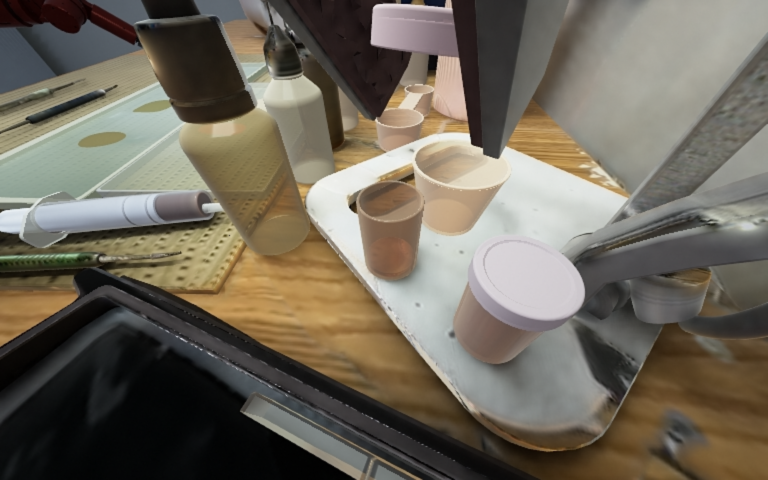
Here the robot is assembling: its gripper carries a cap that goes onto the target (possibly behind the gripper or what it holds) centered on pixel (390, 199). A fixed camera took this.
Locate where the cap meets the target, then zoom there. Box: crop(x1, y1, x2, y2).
crop(280, 0, 580, 300)
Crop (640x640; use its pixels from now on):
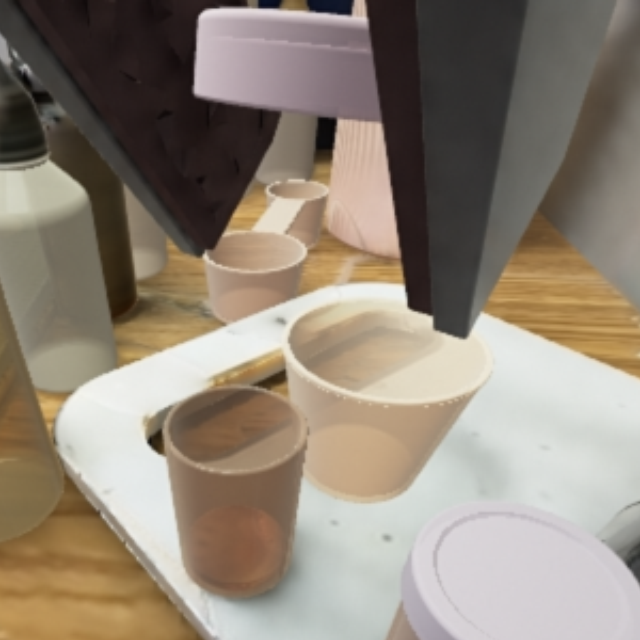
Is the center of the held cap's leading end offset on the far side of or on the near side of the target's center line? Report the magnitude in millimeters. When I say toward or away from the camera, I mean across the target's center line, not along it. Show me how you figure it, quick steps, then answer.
Leading end at (321, 110), target at (235, 424)
Gap along the axis ≈ 37.5 mm
Pushed straight on, it lands at (289, 430)
Its miss has a component of 4.1 px to the near side
Scale that way ≈ 4.32 px/mm
Offset = 4.1 / 4.32 = 0.9 mm
Final answer: 0.9 mm to the near side
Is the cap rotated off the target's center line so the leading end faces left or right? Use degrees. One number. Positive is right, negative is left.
-5
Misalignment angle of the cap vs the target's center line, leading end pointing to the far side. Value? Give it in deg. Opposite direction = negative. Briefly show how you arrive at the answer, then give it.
If it were straight, the cap would be seen about 80° from end-on
It's seen about 88° from end-on
Its back end leans 88 - 80 = 8° to the far side, so its leading end points to the near side
Final answer: -8
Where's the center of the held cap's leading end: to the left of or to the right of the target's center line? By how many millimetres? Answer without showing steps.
8.0 mm right
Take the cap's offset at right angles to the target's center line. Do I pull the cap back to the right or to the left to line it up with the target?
left
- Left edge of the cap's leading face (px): (194, 96)
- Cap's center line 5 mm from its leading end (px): (333, 37)
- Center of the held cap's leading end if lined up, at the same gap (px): (235, 108)
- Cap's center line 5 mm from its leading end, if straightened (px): (328, 37)
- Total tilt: 10 deg
